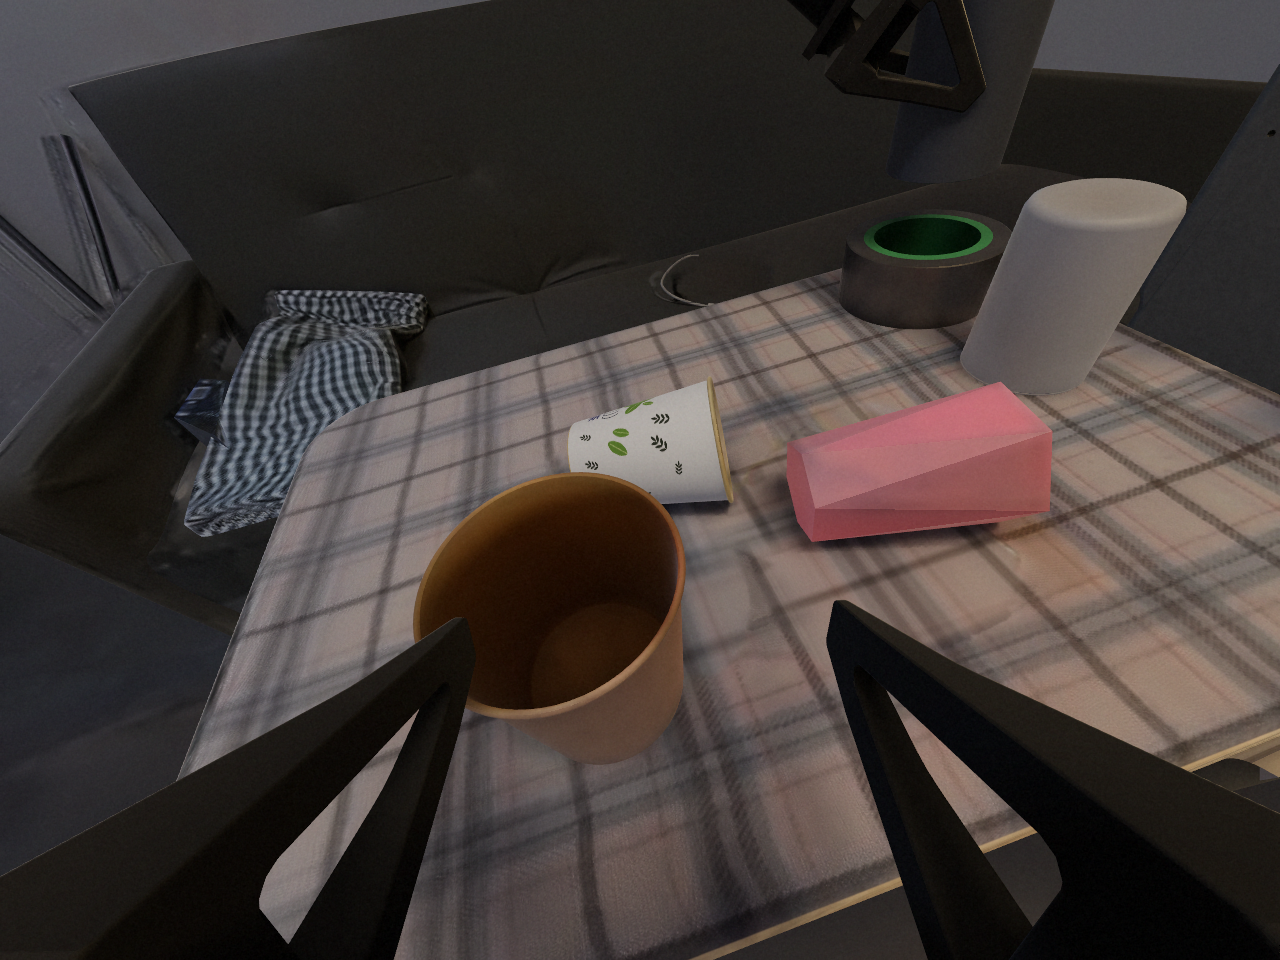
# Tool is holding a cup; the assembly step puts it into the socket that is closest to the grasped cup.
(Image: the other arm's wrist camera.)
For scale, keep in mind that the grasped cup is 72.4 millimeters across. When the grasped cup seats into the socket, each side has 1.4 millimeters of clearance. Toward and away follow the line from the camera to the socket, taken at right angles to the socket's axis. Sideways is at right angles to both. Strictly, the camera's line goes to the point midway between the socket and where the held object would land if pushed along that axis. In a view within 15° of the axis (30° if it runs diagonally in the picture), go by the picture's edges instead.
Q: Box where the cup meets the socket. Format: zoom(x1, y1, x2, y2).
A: zoom(730, 0, 1070, 340)
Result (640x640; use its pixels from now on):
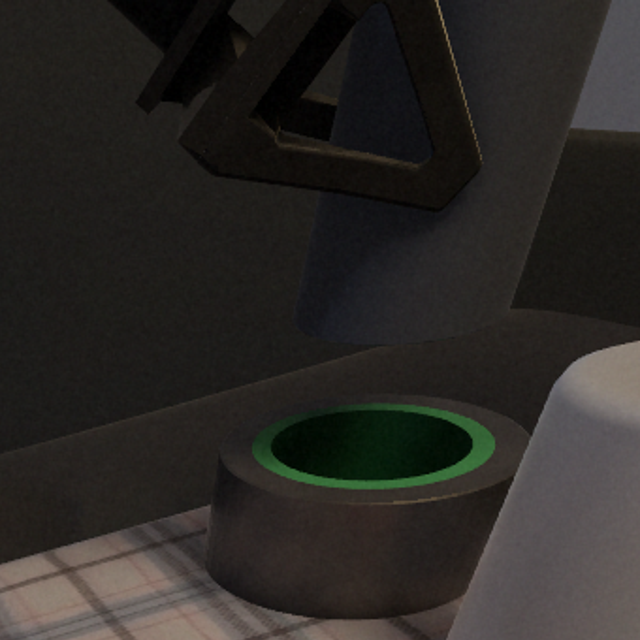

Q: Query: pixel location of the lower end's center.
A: (396, 312)

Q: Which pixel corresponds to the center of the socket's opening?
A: (368, 443)

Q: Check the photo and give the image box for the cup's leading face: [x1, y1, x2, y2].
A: [292, 282, 508, 346]

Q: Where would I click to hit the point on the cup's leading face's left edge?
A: (293, 316)

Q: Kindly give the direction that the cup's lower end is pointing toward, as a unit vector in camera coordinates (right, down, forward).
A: [0.16, 0.67, 0.73]

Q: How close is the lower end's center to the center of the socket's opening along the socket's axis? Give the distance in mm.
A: 48.4 mm

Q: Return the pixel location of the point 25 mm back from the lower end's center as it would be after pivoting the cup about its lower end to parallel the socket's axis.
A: (418, 232)

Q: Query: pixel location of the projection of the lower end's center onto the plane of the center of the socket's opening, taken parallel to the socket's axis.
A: (360, 445)

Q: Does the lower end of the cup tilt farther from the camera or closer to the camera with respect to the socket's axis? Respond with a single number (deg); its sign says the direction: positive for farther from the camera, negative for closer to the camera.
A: 1
